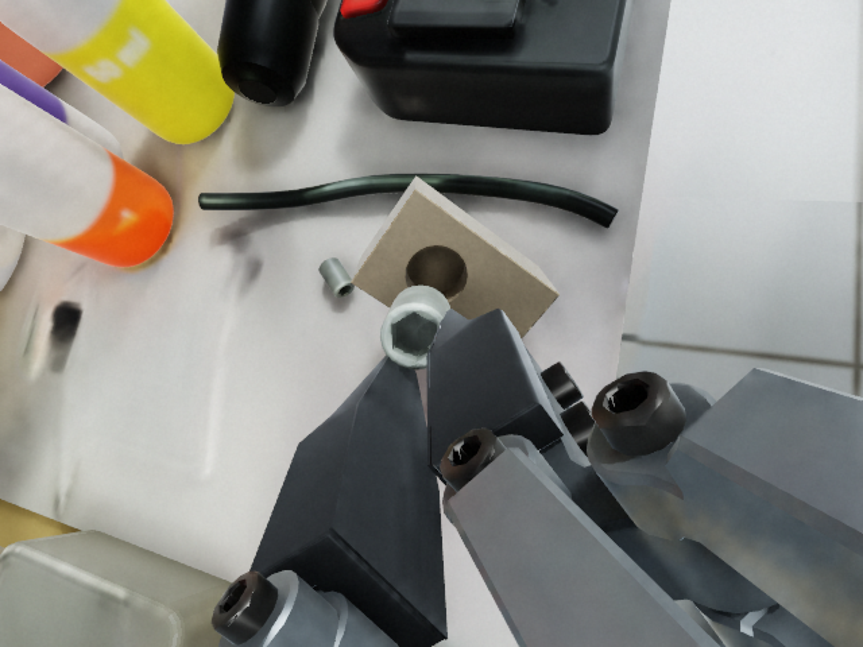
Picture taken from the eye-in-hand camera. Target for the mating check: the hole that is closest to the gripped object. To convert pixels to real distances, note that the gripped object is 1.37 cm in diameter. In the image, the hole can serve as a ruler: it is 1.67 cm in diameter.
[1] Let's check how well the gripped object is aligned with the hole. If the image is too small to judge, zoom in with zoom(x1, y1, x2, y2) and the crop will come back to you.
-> zoom(320, 230, 500, 410)
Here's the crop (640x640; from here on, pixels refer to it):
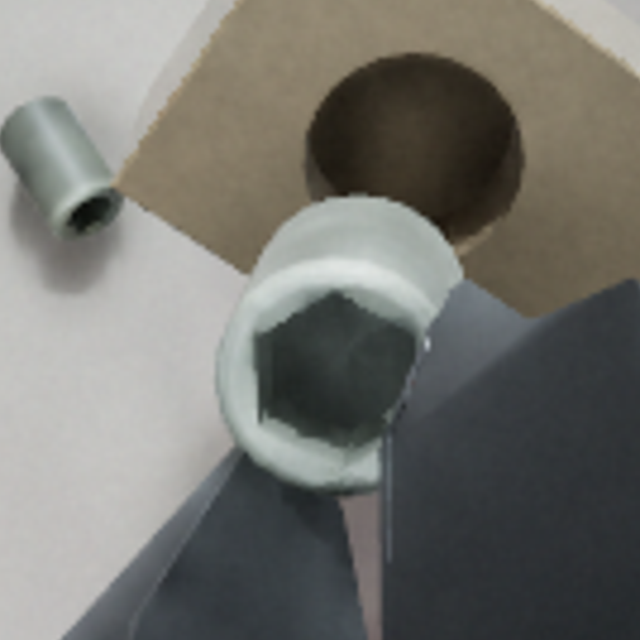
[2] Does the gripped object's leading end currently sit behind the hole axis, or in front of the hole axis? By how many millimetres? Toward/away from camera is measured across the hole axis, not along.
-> behind, 1.7 mm
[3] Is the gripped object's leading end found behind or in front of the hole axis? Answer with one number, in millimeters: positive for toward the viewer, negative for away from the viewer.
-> -1.7
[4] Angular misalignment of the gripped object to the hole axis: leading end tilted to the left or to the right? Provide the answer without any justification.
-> right
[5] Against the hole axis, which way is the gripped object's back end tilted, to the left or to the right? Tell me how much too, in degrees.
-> left, 4°
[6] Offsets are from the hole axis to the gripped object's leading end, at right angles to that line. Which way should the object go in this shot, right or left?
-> It should go right.
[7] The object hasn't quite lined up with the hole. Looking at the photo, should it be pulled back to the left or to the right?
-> It should be pulled back to the right.
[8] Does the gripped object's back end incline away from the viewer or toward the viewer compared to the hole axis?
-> toward
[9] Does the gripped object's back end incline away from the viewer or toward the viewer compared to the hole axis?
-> toward
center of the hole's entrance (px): (413, 162)
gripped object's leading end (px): (360, 298)
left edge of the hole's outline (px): (303, 168)
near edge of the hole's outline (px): (408, 52)
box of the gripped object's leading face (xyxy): [253, 192, 467, 400]
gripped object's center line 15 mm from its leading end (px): (340, 370)
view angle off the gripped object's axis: 16°
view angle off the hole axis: 18°
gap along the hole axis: 22.9 mm
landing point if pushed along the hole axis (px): (358, 186)
